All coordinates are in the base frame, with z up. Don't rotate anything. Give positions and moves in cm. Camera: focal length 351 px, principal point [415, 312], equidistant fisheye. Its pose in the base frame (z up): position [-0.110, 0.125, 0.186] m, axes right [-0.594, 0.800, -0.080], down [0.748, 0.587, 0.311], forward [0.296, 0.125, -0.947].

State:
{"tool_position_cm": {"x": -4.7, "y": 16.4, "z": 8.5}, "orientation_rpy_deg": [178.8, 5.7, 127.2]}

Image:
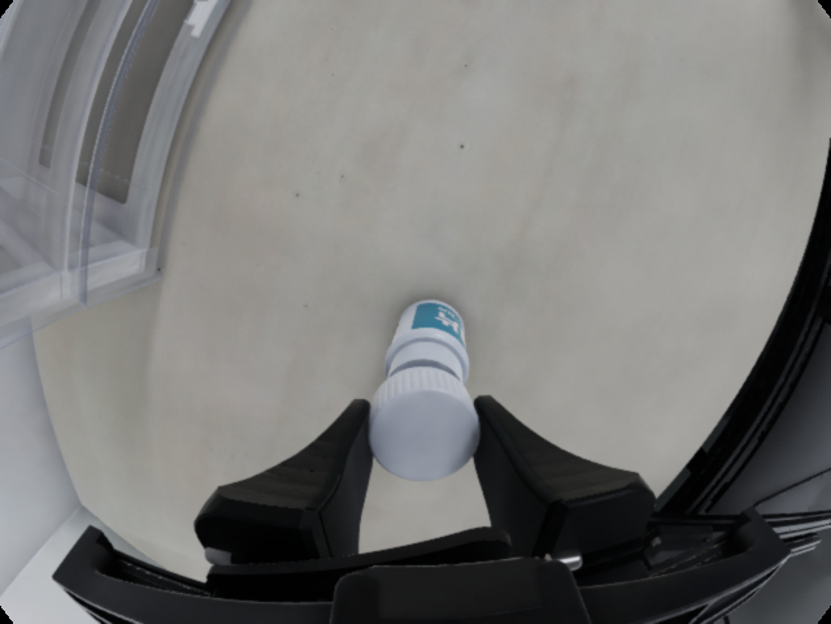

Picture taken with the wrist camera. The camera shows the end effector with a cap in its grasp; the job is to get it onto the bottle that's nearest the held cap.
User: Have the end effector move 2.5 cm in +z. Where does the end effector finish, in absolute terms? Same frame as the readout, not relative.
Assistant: {"x": -4.7, "y": 16.4, "z": 11.0}
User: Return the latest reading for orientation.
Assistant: [178.8, 5.7, 127.2]
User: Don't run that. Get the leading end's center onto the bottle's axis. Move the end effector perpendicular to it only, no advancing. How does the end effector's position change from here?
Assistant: {"x": 0.0, "y": 0.0, "z": 0.0}
